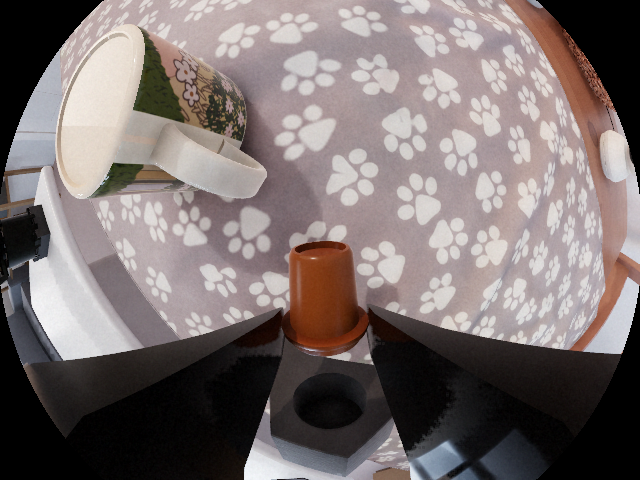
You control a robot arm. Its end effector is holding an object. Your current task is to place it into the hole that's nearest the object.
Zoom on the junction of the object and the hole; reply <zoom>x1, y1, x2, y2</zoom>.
<zoom>200, 170, 490, 460</zoom>
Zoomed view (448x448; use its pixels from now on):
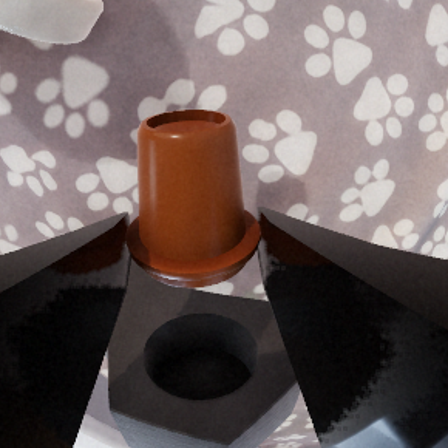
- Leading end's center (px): (194, 252)
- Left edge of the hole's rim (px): (143, 353)
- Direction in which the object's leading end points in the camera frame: [0.06, 0.97, 0.22]
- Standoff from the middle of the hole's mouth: 34.4 mm
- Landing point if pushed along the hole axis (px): (198, 339)

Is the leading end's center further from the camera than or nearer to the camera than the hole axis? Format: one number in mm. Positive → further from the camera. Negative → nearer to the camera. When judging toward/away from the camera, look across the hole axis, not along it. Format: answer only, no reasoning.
+5.1

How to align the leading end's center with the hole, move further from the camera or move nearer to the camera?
Nearer

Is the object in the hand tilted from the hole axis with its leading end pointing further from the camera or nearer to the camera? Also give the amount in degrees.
Nearer, 0.9°

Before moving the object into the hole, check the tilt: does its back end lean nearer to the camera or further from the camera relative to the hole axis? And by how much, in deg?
Further, 0.9°
